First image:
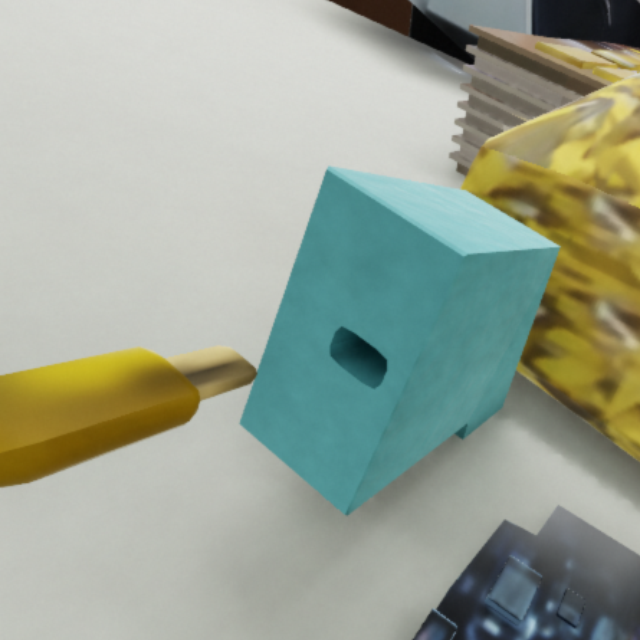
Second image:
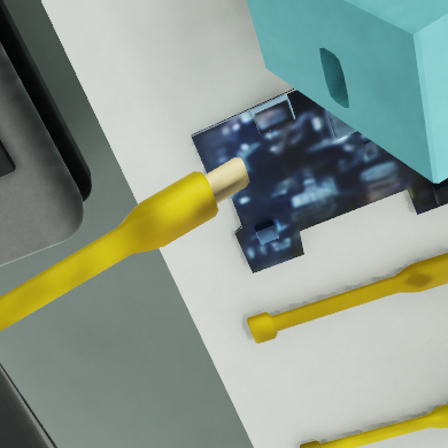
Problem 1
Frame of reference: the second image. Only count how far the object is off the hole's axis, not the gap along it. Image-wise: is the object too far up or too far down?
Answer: Too far down

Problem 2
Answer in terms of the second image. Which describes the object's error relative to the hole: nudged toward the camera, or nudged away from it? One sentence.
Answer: It's nudged toward the camera.

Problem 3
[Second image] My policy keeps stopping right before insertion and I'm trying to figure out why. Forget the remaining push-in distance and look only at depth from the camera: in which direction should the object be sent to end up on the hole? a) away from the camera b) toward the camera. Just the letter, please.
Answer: a
